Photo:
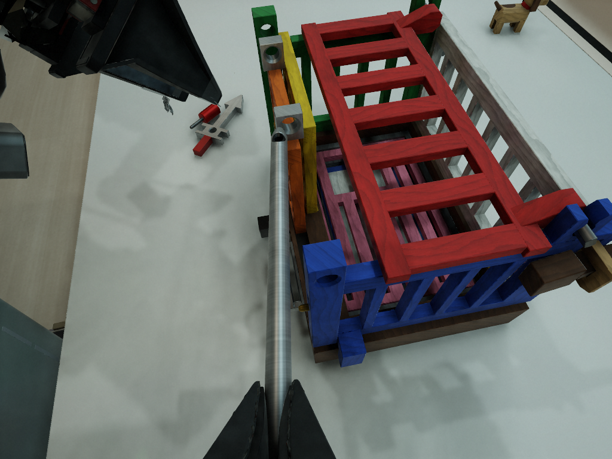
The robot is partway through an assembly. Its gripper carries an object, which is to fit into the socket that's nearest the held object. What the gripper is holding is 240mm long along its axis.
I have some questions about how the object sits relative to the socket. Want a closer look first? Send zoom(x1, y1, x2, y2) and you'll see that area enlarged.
zoom(230, 80, 330, 180)
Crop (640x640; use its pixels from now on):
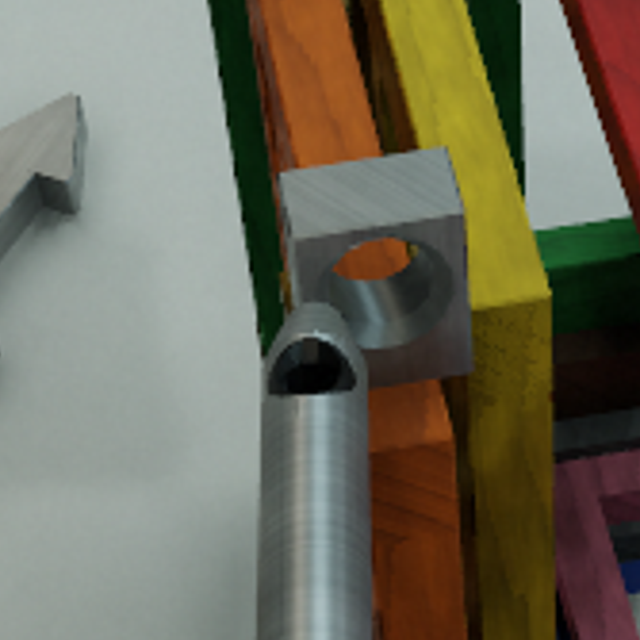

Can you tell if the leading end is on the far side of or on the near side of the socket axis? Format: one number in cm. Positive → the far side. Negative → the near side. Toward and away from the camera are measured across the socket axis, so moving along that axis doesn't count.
-0.5

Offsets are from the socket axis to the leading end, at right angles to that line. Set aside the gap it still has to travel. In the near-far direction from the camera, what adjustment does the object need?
Move it farther from the camera.

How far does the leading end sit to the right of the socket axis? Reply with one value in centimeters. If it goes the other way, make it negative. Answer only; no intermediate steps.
-0.6

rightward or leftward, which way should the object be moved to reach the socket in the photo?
rightward

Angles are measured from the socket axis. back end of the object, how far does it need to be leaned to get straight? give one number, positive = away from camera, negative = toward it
+5°

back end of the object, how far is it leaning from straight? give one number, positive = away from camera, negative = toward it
-5°
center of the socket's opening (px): (384, 292)
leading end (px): (315, 324)
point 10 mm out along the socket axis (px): (405, 378)
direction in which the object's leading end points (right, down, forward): [-0.04, -0.80, 0.60]
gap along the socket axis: 0.7 cm
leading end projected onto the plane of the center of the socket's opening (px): (301, 260)
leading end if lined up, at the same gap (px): (399, 355)
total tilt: 9°
